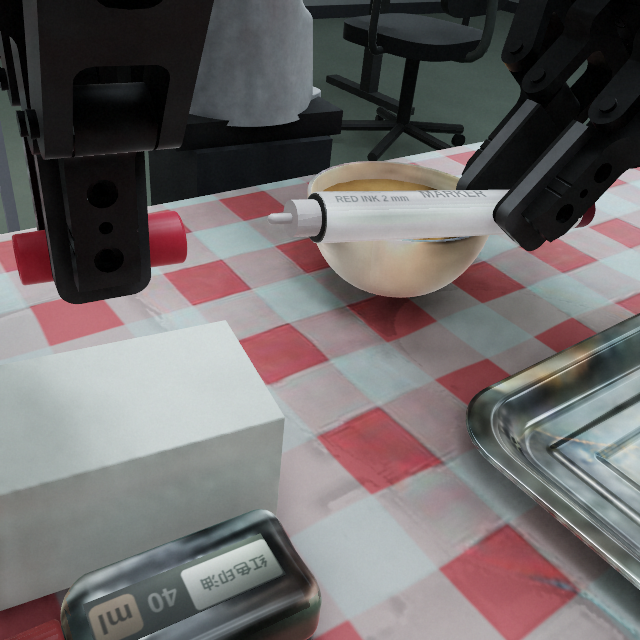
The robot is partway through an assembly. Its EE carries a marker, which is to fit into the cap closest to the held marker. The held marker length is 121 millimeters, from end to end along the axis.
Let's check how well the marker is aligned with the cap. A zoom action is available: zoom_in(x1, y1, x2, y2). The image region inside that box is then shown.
zoom_in(110, 90, 410, 390)
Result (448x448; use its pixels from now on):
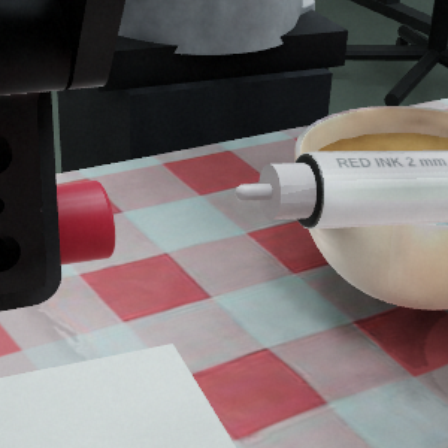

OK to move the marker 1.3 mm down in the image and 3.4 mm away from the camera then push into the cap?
No. Tilt the marker's rear end 6° up in the image, pivoting on its leading end. Then make that move, and guide it straight in.

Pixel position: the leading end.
(235, 193)

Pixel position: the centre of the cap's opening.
(104, 219)

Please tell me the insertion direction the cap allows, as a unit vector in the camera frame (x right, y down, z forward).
[-0.88, 0.19, -0.43]

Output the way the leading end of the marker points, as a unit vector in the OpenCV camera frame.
[-0.90, 0.09, -0.43]

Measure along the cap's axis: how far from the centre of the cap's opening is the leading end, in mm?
24.5 mm

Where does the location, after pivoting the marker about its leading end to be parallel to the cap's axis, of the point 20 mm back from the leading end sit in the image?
(329, 179)

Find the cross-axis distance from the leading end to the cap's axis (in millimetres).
3.7 mm
